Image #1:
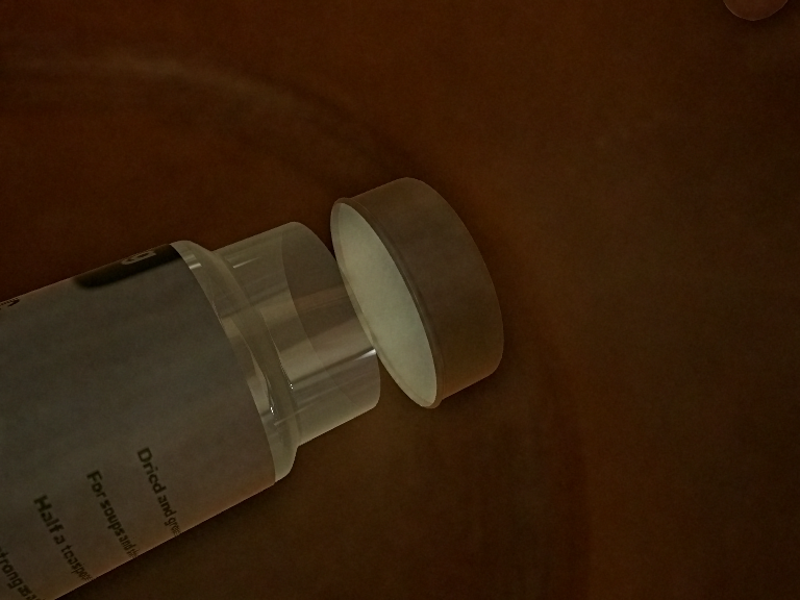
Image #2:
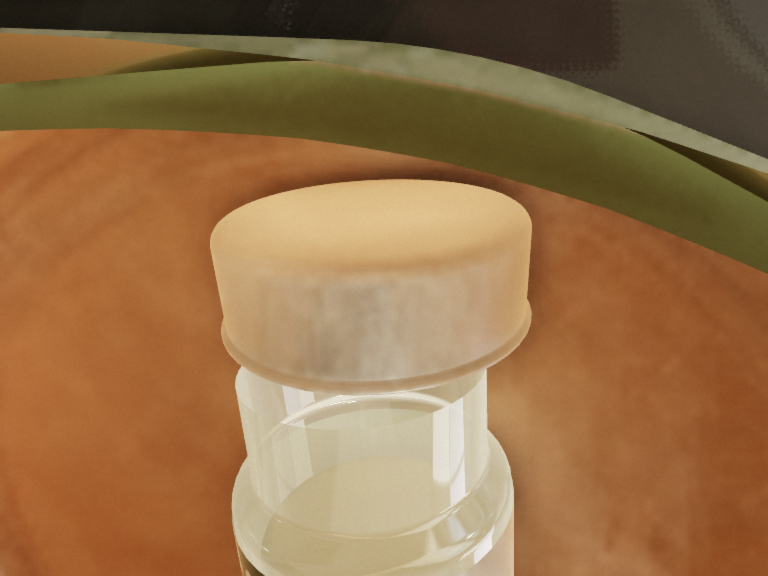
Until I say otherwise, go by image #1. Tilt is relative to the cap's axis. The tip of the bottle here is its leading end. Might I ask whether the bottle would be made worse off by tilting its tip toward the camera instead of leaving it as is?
No

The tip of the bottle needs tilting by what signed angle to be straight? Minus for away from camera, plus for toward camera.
+6°

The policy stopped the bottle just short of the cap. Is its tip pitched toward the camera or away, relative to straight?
Its tip is pitched away from the camera.

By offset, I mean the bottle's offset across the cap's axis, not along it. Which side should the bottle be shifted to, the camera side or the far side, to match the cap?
The camera side, 2 mm.

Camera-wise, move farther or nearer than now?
Nearer

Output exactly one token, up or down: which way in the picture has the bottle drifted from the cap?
up

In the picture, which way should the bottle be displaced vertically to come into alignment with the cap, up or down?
Down

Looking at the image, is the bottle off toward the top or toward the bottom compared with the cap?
It's off toward the top of the image.
